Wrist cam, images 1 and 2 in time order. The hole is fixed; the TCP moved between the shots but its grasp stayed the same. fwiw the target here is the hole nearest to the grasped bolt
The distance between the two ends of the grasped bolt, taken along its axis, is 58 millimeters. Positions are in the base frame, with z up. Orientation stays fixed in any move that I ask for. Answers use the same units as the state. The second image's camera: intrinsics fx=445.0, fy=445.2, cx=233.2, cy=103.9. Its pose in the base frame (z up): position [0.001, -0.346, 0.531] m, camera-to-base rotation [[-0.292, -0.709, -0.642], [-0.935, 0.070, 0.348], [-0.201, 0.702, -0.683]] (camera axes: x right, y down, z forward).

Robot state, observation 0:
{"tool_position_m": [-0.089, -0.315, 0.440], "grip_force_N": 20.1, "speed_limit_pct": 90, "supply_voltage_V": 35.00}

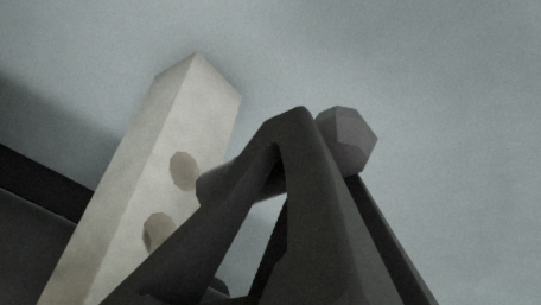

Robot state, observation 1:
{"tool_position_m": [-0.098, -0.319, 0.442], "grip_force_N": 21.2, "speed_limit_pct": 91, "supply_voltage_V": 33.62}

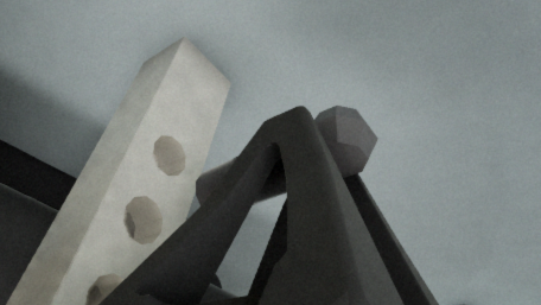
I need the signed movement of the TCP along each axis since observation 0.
[-0.009, -0.004, 0.002]

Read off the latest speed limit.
91%

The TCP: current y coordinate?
-0.319

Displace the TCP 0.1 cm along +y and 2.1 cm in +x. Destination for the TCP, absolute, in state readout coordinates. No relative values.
[-0.077, -0.318, 0.442]

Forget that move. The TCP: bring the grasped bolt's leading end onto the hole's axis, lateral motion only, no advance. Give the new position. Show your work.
Now at [-0.098, -0.319, 0.442]
Move by [0.002, 0.001, 0.004]
x: -0.098 + 0.002 = -0.096
y: -0.319 + 0.001 = -0.318
z: 0.442 + 0.004 = 0.446
So: [-0.096, -0.318, 0.446]
